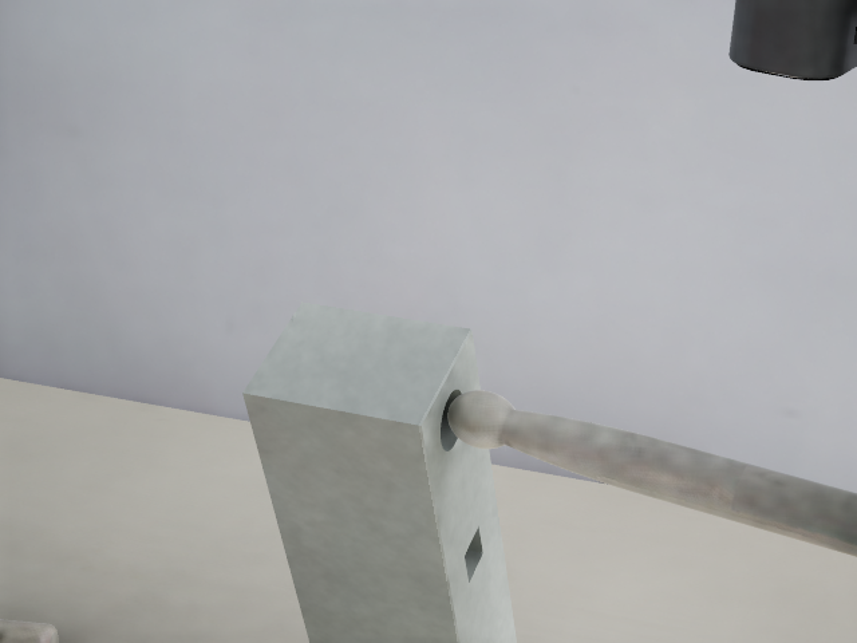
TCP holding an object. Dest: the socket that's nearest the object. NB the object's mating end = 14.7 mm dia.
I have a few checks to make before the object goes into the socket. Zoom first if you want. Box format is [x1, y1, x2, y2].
[370, 230, 620, 480]
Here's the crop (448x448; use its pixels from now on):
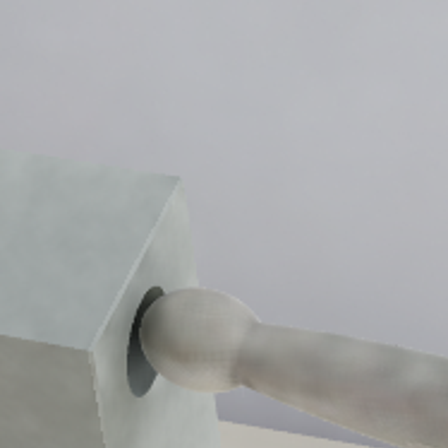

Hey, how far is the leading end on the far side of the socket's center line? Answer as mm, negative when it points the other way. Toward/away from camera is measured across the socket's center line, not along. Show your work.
Leading end at (144, 323), socket at (147, 341)
Gap along the axis ≈ 0.5 mm
Pushed straight in, it lands at (140, 322)
Its miss has a component of 10.2 px to the near side
Scale that way ≈ 2.3 px/mm
Offset = 10.2 / 2.3 = 4.4 mm
Answer: -4.4

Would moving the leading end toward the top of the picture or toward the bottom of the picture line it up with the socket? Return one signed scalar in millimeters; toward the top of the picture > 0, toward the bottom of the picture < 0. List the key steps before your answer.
Leading end at (144, 323), socket at (147, 341)
Gap along the axis ≈ 0.5 mm
Pushed straight in, it lands at (140, 322)
Its miss has a component of 17.3 px toward the top of the picture
Scale that way ≈ 6.97 px/mm
Offset = 17.3 / 6.97 = 2.5 mm
Answer: -2.5

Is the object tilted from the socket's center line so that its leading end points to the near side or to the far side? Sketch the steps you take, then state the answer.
Leading end at (144, 323)
30 mm back along its center line: (334, 377)
If it were straight, that would be at (343, 359)
The difference has a component of 4.2 px to the near side
At about 1.94 px/mm, that's 4.2 / 1.94 = 2.2 mm
Its back end leans asin(2.2 / 30) = 4° that way, so its leading end points to the far side
Answer: far side

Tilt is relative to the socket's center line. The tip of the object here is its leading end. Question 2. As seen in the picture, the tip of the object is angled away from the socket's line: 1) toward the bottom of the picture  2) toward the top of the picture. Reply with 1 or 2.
2
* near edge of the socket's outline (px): (129, 338)
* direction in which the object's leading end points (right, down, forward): [-0.88, -0.23, 0.42]
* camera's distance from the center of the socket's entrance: 43.7 cm
